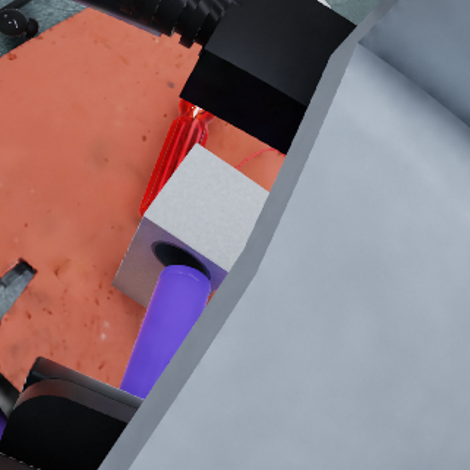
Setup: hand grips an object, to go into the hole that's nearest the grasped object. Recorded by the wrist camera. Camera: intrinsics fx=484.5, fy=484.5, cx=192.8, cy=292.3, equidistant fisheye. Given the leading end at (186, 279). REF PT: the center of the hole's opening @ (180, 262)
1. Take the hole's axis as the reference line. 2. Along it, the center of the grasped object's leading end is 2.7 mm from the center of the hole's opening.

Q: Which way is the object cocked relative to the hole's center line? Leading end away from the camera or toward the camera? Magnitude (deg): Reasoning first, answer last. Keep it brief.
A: If it were straight, the object would be seen about 69° from end-on
It's seen about 56° from end-on
Its back end leans 69 - 56 = 13° toward the camera, so its leading end points away from the camera
=> Away, 13°

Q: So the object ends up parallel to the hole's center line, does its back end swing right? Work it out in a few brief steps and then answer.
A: Leading end at (186, 279)
30 mm back along its center line: (161, 356)
If it were straight, that would be at (140, 353)
The difference has a component of 18.4 px right
At about 3.16 px/mm, that's 18.4 / 3.16 = 5.8 mm
Its back end leans asin(5.8 / 30) = 11° that way, so its leading end points left
=> No

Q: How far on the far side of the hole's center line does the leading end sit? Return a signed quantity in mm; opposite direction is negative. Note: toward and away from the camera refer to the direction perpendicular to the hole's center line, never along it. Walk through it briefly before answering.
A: Leading end at (186, 279), hole at (180, 262)
Gap along the axis ≈ 2.7 mm
Pushed straight in, it lands at (189, 273)
Its miss has a component of 4.1 px away from the camera
Scale that way ≈ 1.12 px/mm
Offset = 4.1 / 1.12 = 3.7 mm
=> 3.7
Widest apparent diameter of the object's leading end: 52 px
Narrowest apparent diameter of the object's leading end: 30 px
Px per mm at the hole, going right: 3.0
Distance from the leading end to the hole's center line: 5.9 mm
